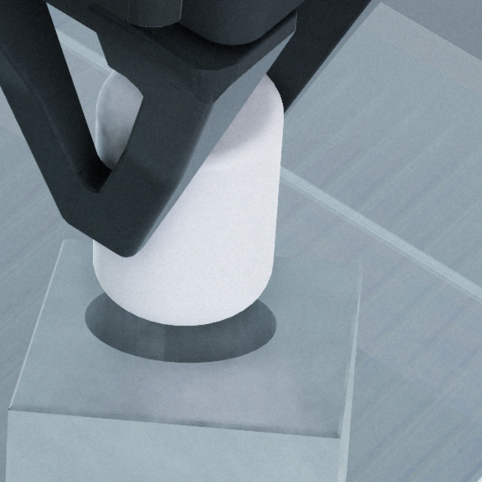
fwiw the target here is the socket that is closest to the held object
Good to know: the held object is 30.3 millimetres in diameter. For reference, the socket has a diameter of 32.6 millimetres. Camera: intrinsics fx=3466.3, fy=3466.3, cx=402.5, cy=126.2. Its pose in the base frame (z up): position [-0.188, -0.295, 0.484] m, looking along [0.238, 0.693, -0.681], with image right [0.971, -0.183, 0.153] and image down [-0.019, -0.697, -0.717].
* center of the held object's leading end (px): (182, 266)
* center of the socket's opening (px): (180, 319)
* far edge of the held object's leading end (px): (186, 204)
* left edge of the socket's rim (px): (84, 314)
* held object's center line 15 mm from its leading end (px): (185, 202)
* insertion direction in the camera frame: [-0.07, 0.92, 0.38]
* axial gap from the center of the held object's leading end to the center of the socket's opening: 10.0 mm
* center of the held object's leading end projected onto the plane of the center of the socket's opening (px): (179, 319)
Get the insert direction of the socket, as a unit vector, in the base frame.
[0.00, -0.37, -0.93]
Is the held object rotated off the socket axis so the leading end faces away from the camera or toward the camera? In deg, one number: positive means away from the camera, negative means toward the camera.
20
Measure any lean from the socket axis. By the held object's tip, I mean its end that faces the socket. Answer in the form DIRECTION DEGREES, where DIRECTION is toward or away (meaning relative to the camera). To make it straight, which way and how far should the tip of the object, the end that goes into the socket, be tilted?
toward 20
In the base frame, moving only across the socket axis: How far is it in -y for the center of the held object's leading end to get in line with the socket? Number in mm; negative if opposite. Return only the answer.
0.2
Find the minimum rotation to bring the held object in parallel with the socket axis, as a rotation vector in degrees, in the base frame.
[-20, 4, -2]
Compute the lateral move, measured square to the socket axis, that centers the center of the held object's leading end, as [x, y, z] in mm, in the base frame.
[0.2, -0.2, 0.1]
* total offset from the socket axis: 0.3 mm
